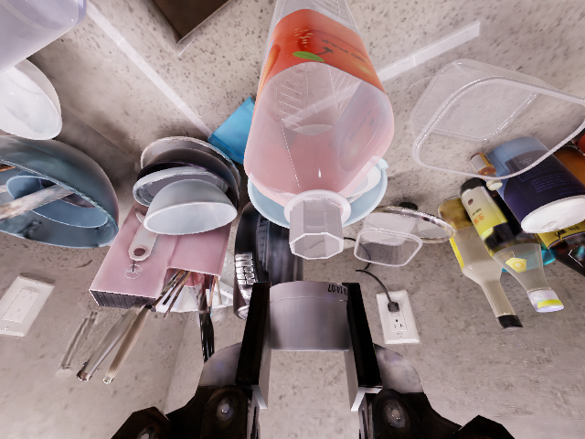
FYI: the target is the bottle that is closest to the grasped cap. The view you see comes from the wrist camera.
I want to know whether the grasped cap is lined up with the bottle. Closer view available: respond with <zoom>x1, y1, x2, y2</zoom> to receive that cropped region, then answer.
<zoom>200, 160, 390, 350</zoom>
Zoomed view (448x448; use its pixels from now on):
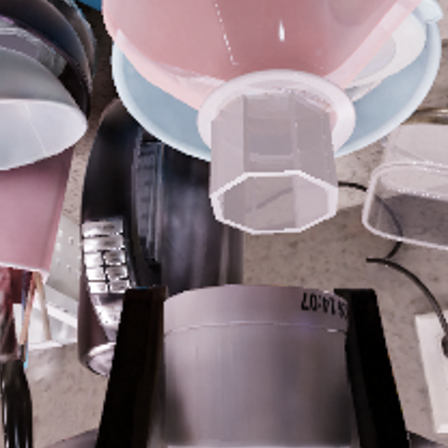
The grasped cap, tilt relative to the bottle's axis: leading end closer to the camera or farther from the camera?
closer
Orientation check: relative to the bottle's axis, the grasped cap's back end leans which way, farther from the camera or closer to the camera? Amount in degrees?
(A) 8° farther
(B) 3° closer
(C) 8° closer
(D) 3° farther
A
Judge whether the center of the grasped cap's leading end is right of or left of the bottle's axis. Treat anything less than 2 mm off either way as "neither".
left
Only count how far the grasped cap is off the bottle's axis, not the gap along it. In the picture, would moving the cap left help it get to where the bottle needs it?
No
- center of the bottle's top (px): x=274, y=205
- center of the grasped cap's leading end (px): x=255, y=305
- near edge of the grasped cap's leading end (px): x=252, y=283
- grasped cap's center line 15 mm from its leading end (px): x=257, y=400
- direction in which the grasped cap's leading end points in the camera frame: [0.01, -0.88, 0.47]
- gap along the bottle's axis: 19.7 mm
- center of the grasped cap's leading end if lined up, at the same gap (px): x=279, y=305
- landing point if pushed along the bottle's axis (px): x=252, y=205
